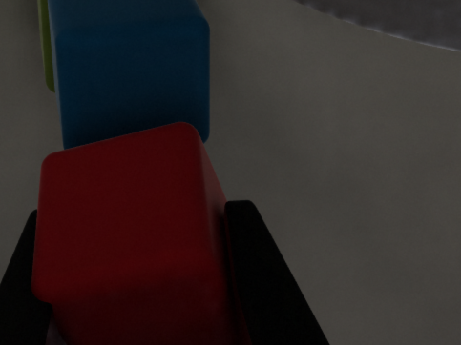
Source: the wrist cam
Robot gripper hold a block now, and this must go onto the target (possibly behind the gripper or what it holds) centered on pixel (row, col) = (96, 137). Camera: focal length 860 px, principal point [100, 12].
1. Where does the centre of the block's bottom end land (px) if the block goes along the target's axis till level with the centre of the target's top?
[127, 136]

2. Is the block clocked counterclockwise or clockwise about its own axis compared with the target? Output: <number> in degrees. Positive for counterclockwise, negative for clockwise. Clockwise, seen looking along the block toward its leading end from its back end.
18

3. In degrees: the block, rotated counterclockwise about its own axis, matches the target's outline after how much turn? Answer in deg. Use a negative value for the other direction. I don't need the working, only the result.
-18

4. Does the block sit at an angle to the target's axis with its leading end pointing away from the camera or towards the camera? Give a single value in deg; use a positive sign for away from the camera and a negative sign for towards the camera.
-12

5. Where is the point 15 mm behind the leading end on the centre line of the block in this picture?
[143, 263]

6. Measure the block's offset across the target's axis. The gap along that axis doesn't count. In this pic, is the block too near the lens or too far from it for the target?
Too far

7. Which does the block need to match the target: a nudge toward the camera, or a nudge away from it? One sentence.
It needs a nudge toward the camera.

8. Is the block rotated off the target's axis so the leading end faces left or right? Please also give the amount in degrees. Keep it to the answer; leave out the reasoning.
10 deg right

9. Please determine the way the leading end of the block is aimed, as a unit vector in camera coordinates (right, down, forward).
[0.01, -0.62, 0.78]

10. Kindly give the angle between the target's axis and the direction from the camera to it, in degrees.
31

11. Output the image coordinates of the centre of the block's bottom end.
[140, 184]

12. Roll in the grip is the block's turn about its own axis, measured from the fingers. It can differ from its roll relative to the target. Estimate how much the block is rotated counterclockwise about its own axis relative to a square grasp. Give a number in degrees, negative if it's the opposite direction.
15

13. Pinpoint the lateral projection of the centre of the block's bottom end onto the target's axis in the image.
[151, 141]

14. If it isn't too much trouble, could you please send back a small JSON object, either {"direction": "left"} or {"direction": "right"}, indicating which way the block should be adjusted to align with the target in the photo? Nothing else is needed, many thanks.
{"direction": "right"}

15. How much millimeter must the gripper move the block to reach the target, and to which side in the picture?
3.6 mm to the right

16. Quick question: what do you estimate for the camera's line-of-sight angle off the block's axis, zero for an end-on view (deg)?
50
